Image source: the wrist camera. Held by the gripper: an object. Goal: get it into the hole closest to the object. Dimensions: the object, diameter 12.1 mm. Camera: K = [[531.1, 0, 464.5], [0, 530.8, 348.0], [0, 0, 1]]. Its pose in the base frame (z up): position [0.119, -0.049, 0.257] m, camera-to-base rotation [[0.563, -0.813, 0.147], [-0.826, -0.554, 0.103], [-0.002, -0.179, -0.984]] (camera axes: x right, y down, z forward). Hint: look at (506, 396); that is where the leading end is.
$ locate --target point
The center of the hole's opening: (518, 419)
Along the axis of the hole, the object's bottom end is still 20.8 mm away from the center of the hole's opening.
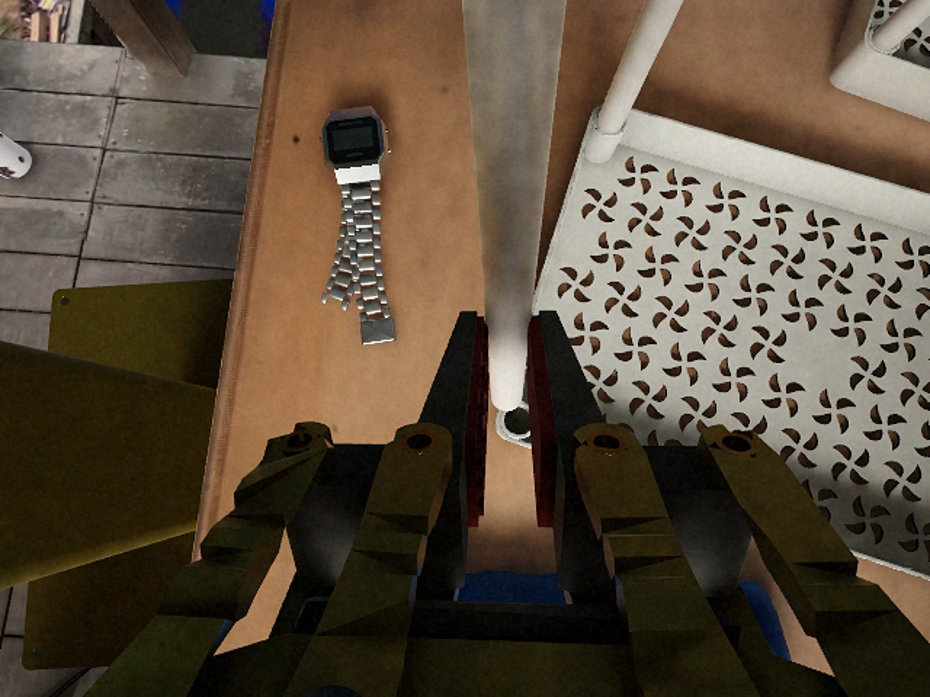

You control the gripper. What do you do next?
Swing the object's tail end 4° right and 12° toward the bottom of the picture, pivoting on its leading end. Move the object 7 mm right and 8 mm toward the bottom of the picture. Then guide it straight in.

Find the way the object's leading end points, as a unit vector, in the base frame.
[-0.13, -0.17, -0.98]

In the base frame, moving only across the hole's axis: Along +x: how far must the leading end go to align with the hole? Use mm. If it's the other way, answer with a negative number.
-3

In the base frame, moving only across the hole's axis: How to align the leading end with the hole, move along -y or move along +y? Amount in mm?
-y, 10 mm

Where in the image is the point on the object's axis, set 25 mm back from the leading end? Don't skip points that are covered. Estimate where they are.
(507, 375)

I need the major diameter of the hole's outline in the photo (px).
29 px

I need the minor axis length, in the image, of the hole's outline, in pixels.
28 px

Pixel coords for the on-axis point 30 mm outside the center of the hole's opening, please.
(526, 416)

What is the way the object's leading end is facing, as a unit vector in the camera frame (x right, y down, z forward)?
[0.07, 0.38, 0.92]

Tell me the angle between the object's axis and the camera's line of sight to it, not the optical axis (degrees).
17°

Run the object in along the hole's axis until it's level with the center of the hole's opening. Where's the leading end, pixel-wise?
(503, 400)
